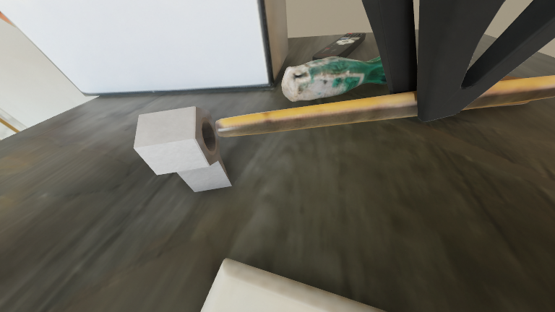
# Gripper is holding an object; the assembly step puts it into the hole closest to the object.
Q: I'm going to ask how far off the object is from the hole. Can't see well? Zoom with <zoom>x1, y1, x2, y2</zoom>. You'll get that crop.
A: <zoom>160, 50, 300, 190</zoom>
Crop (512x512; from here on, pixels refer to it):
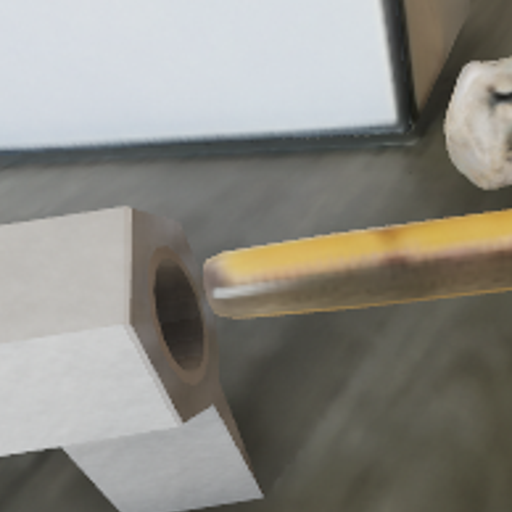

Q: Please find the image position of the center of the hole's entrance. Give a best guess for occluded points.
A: (181, 316)

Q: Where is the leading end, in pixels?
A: (213, 287)

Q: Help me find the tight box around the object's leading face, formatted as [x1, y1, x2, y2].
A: [201, 255, 223, 319]

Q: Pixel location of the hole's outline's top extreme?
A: (167, 257)

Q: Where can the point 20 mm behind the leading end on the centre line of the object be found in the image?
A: (386, 265)

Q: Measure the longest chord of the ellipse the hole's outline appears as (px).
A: 117

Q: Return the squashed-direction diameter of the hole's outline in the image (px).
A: 42

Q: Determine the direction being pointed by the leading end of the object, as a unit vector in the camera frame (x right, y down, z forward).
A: [-0.99, 0.13, -0.05]

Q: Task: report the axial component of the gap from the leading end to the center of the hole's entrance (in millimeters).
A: 6.5

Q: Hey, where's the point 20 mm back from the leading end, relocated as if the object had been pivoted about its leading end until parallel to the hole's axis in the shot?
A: (385, 260)

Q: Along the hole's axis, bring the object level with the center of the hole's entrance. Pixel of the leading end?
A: (156, 296)

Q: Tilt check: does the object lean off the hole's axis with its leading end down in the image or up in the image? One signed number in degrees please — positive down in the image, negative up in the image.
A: -2

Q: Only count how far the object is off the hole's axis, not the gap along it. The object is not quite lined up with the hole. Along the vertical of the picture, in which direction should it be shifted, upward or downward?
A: Downward

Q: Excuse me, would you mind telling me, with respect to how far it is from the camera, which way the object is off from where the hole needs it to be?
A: Too near the camera

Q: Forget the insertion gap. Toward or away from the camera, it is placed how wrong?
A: Too much toward the camera
